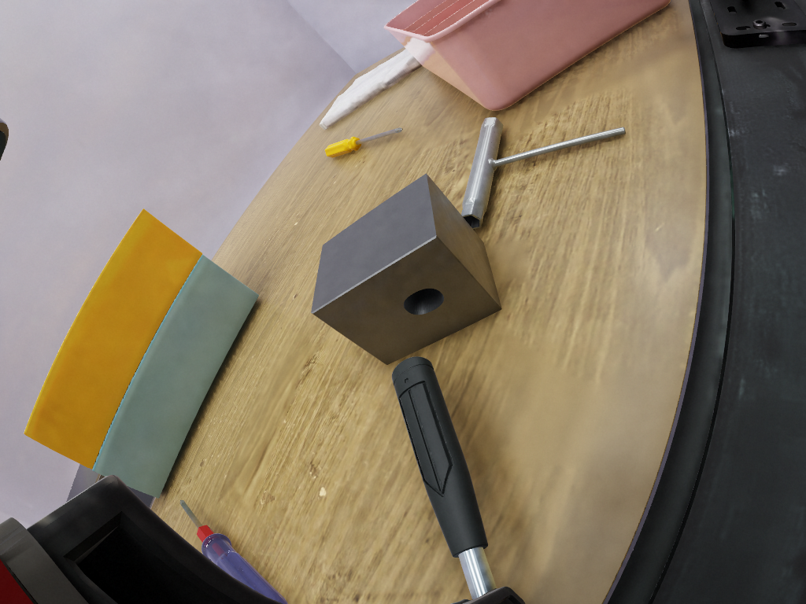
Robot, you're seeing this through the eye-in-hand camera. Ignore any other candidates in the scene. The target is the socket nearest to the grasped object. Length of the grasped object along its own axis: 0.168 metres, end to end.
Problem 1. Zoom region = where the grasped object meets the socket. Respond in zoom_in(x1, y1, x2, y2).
zoom_in(270, 180, 600, 510)
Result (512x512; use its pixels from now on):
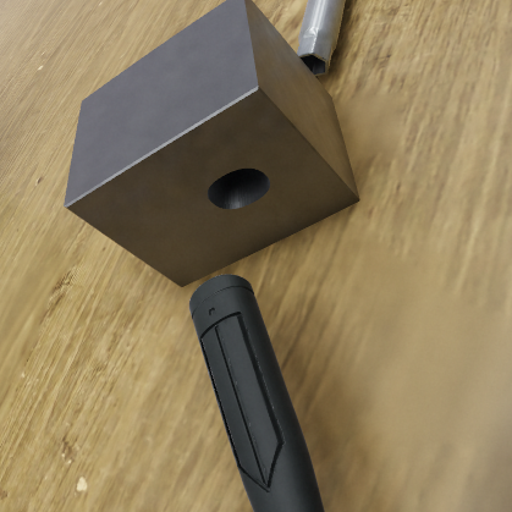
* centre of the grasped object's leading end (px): x=218, y=291
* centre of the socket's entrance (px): x=238, y=189
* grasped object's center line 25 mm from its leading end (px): x=241, y=363
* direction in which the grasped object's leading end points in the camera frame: [-0.22, -0.63, 0.74]
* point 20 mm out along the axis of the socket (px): x=243, y=242
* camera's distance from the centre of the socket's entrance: 18.6 cm
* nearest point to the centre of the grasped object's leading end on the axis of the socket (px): x=245, y=268
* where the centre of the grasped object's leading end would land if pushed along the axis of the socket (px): x=214, y=213
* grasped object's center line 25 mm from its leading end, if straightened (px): x=222, y=371
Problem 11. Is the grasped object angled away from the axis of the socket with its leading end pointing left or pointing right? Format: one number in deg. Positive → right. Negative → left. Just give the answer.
-11.3
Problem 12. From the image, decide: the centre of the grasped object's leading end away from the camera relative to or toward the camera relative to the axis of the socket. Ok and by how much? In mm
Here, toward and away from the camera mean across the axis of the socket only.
away, 10.0 mm
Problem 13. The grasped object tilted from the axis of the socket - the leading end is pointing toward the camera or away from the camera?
away
